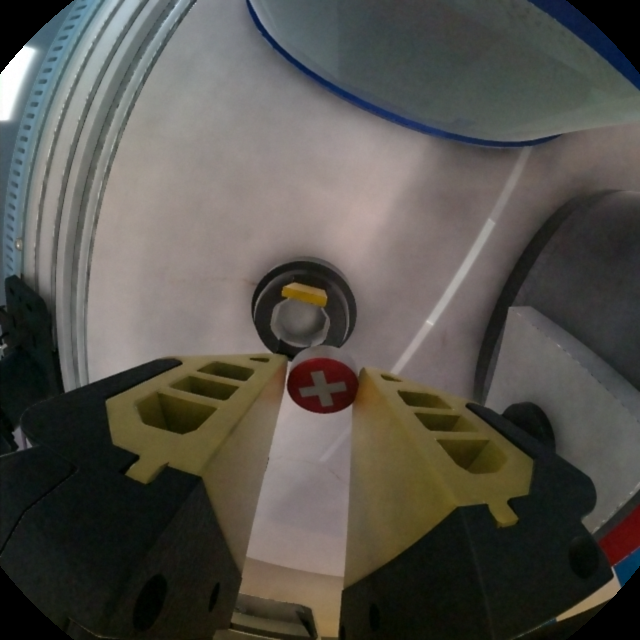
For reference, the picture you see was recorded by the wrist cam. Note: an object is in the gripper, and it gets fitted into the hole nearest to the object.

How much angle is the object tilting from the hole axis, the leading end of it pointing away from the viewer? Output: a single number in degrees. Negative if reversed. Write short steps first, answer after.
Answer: If it were straight, the object would be seen about 34° from end-on
It's seen about 38° from end-on
Its rear end leans 38 - 34 = 4° away from the viewer, so its leading end points toward the viewer
Final answer: -4

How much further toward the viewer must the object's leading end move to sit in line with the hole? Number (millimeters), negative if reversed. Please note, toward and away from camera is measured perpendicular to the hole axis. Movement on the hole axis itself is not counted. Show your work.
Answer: Leading end at (324, 373), hole at (298, 328)
Gap along the axis ≈ 37.1 mm
Pushed straight in, it lands at (328, 325)
Its miss has a component of 7.9 px toward the viewer
Scale that way ≈ 2.04 px/mm
Offset = 7.9 / 2.04 = 3.9 mm
Final answer: -3.9

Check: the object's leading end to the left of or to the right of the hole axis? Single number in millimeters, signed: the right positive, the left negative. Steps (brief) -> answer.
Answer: Leading end at (324, 373), hole at (298, 328)
Gap along the axis ≈ 37.1 mm
Pushed straight in, it lands at (328, 325)
Its miss has a component of 28.1 px to the right
Scale that way ≈ 2.26 px/mm
Offset = 28.1 / 2.26 = 12.4 mm
Final answer: 12.4

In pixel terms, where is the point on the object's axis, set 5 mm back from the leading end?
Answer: (323, 383)

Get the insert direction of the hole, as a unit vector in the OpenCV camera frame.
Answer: [0.06, -0.40, 0.92]

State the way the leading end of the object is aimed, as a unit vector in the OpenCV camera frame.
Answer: [0.07, -0.45, 0.89]

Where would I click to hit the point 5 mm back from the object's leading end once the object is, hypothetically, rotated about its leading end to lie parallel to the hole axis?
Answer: (323, 382)

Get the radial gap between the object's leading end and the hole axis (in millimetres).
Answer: 13.1 mm
